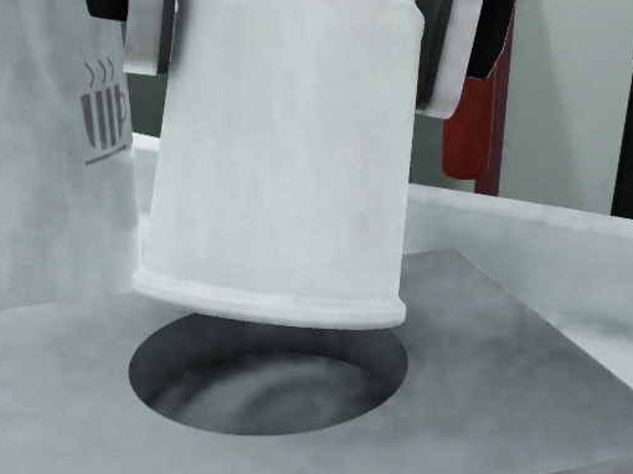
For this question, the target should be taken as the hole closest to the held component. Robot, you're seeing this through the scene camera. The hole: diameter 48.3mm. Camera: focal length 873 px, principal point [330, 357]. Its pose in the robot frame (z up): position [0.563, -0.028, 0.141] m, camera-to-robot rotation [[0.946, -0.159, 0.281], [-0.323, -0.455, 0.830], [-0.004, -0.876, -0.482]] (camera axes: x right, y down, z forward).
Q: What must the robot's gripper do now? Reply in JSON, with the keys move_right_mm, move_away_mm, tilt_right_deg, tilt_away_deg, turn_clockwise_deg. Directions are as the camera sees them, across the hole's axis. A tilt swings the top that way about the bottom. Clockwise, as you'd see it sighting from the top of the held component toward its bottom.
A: {"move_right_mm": -0.4, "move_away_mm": 0.7, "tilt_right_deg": -9, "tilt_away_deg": -18, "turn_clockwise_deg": 0}
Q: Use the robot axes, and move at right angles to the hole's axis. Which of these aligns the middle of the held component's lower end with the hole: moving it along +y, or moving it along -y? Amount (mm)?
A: +y, 0.8 mm
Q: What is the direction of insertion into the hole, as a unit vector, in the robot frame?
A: [0.00, 0.00, -1.00]
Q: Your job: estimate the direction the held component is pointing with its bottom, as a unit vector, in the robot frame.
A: [-0.22, -0.26, -0.94]
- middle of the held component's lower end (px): [269, 304]
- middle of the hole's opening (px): [269, 358]
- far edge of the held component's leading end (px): [263, 289]
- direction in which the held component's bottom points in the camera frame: [-0.12, 0.98, 0.17]
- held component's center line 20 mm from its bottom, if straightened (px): [264, 189]
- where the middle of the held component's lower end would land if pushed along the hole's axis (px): [271, 360]
